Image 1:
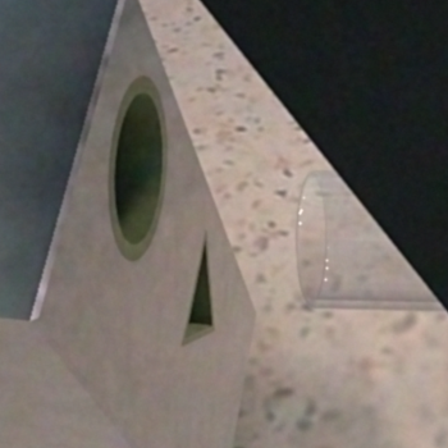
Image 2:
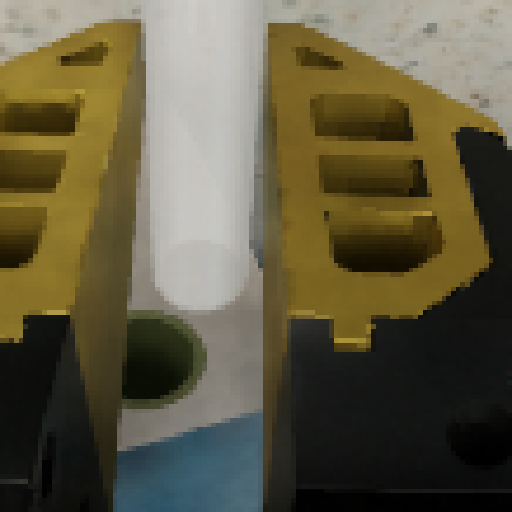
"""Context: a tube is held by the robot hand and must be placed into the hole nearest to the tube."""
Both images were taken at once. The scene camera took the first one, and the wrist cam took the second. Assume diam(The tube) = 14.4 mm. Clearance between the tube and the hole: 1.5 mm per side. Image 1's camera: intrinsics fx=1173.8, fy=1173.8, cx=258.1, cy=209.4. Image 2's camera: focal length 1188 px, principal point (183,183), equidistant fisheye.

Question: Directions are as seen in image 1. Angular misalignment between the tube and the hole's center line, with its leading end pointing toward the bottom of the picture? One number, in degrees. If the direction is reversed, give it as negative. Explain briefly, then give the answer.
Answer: Leading end at (311,239)
10 mm back along its center line: (406,240)
If it were straight, that would be at (407,246)
The difference has a component of 6.8 px toward the top of the picture
At about 9.75 px/mm, that's 6.8 / 9.75 = 0.7 mm
Its rear end leans asin(0.7 / 10) = 4° that way, so its leading end points toward the bottom of the picture
Answer: 4
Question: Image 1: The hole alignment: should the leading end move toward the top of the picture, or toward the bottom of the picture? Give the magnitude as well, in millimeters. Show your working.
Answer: Leading end at (311,239), hole at (139,168)
Gap along the axis ≈ 21.6 mm
Pushed straight in, it lands at (115,223)
Its miss has a component of 56.5 px toward the bottom of the picture
Scale that way ≈ 8.97 px/mm
Offset = 56.5 / 8.97 = 6.3 mm
Answer: Up, 6.3 mm
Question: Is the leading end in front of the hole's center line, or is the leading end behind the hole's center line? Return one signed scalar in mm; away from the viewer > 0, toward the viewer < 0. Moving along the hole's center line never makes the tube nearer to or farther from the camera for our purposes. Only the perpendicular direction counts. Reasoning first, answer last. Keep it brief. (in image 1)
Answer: Image 1: leading end at (311,239), hole at (139,168)
Image 2: leading end at (200,274), hole at (143,358)
Let g be the gap along the axis, d the offset away from image 1's camera, and s the offset downward in image 1
s ≈ 6.3 mm
In image 1 it looks 18.3 mm out along the axis: 0.95 g + 0.31 d - 0.01 s = 18.3
In image 2 it looks 9.4 mm across the axis (right is positive): -0.7 d + 0.72 s = 9.4
Solving: g = 21.6 mm, d = -6.9 mm
Answer: -6.9
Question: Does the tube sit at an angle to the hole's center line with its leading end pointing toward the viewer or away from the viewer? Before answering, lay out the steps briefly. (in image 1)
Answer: If it were straight, the tube would be seen about 81° from end-on
It's seen about 77° from end-on
Its rear end leans 81 - 77 = 4° toward the viewer, so its leading end points away from the viewer
Answer: Away
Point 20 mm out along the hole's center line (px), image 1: (312,180)
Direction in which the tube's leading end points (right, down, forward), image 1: [-0.96, 0.00, 0.27]
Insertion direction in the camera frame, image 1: [-0.98, -0.07, 0.21]
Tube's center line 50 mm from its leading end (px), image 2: (202,33)
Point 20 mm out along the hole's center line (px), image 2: (139,280)
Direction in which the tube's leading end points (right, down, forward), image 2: [0.00, 0.65, 0.76]
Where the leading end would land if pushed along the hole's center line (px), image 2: (199,358)
